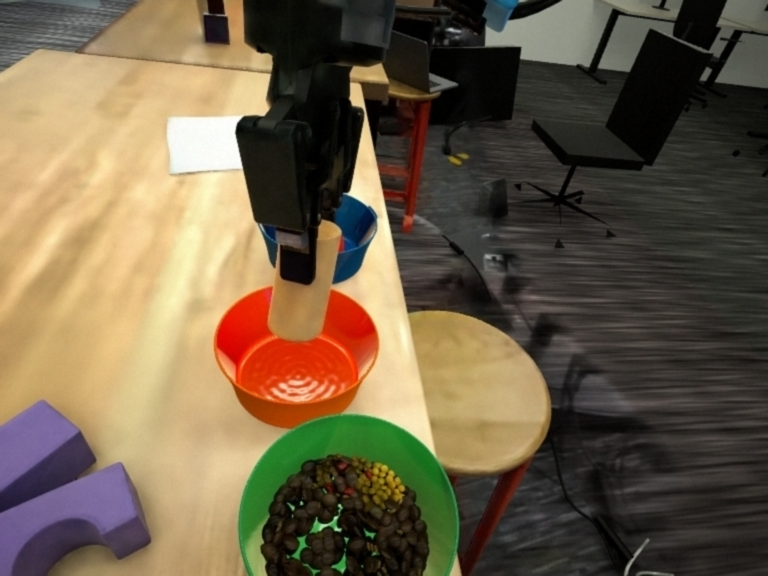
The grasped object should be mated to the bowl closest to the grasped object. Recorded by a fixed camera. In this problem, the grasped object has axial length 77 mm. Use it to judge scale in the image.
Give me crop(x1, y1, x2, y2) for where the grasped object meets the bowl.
crop(180, 150, 520, 490)
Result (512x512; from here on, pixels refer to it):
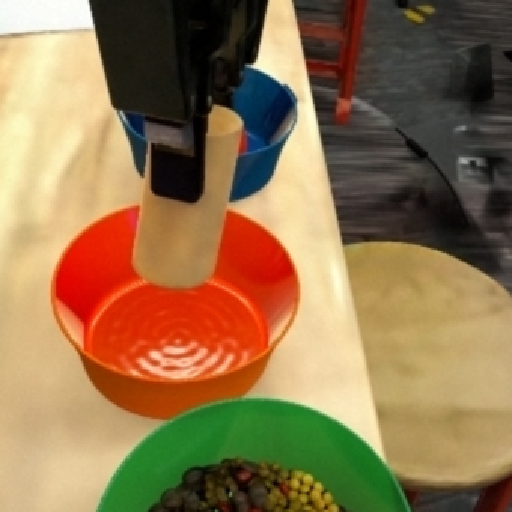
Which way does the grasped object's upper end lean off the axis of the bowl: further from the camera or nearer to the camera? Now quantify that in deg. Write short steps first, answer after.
If it were straight, the grasped object would be seen about 44° from end-on
It's seen about 55° from end-on
Its upper end leans 55 - 44 = 11° further from the camera, so its lower end points nearer to the camera
Answer: Further, 11°
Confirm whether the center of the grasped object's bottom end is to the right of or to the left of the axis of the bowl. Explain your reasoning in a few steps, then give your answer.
Lower end at (173, 265), bowl at (179, 279)
Gap along the axis ≈ 18.7 mm
Pushed straight in, it lands at (173, 292)
Its miss has a component of 6.6 px to the left
Scale that way ≈ 2.07 px/mm
Offset = 6.6 / 2.07 = 3.2 mm
Answer: Left
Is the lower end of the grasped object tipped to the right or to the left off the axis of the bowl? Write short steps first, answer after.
Lower end at (173, 265)
50 mm back along its center line: (188, 171)
If it were straight, that would be at (175, 183)
The difference has a component of 12.7 px to the right
At about 2.37 px/mm, that's 12.7 / 2.37 = 5.4 mm
Its upper end leans asin(5.4 / 50) = 6° that way, so its lower end points to the left
Answer: Left
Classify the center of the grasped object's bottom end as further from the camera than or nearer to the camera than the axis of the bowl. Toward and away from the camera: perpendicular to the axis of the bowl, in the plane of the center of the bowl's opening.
Nearer
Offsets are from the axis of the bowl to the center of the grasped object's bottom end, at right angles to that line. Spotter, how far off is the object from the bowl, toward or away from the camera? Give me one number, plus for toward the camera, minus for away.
+8.0 mm
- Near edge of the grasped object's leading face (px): (173, 290)
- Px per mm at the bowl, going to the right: 2.0
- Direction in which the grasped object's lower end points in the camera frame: [-0.22, 0.86, 0.47]
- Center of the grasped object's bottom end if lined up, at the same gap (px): (180, 253)
